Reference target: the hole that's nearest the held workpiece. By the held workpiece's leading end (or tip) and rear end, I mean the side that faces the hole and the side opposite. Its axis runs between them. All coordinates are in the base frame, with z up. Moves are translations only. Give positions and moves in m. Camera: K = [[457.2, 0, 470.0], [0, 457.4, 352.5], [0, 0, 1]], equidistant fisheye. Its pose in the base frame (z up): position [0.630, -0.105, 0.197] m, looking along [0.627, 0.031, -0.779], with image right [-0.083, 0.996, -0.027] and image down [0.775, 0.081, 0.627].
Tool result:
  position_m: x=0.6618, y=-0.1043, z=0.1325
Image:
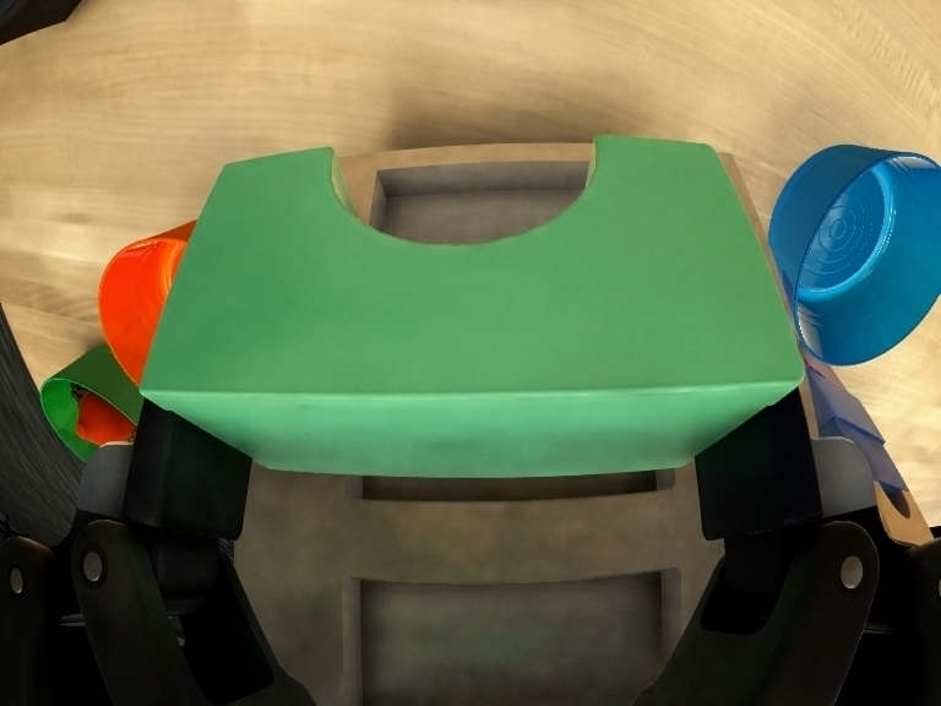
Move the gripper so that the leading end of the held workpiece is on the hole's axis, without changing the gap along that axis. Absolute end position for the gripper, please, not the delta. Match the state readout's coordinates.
x=0.6615, y=-0.0974, z=0.1337
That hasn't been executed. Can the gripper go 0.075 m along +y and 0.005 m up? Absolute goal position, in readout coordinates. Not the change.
x=0.6618, y=-0.0293, z=0.1375
